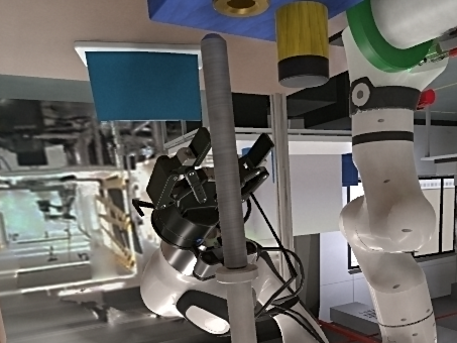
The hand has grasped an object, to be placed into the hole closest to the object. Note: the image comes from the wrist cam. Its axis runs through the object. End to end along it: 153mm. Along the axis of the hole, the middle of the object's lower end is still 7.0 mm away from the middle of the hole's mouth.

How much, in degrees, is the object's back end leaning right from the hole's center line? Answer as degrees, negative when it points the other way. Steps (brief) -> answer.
Leading end at [212, 35]
50 mm back along its center line: [229, 202]
If it were straight, that would be at [226, 203]
The difference has a component of 3.6 px right
At about 3.04 px/mm, that's 3.6 / 3.04 = 1.2 mm
Its back end leans asin(1.2 / 50) = 1° that way, so its leading end points left
=> 1

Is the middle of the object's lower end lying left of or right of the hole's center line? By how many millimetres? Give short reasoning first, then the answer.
Leading end at [212, 35], hole at [241, 6]
Gap along the axis ≈ 7.0 mm
Pushed straight in, it lands at [210, 10]
Its miss has a component of 31.3 px left
Scale that way ≈ 3.37 px/mm
Offset = 31.3 / 3.37 = 9.3 mm
=> left, 9.3 mm

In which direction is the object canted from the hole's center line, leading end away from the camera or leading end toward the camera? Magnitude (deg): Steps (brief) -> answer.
If it were straight, the object would be seen about 72° from end-on
It's seen about 74° from end-on
Its back end leans 74 - 72 = 2° away from the camera, so its leading end points toward the camera
=> toward, 2 degrees

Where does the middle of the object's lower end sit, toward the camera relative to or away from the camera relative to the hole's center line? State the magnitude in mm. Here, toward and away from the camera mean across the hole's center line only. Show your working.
Leading end at [212, 35], hole at [241, 6]
Gap along the axis ≈ 7.0 mm
Pushed straight in, it lands at [210, 10]
Its miss has a component of 3.2 px away from the camera
Scale that way ≈ 1.4 px/mm
Offset = 3.2 / 1.4 = 2.3 mm
=> away, 2.3 mm
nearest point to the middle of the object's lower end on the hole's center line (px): [243, 32]
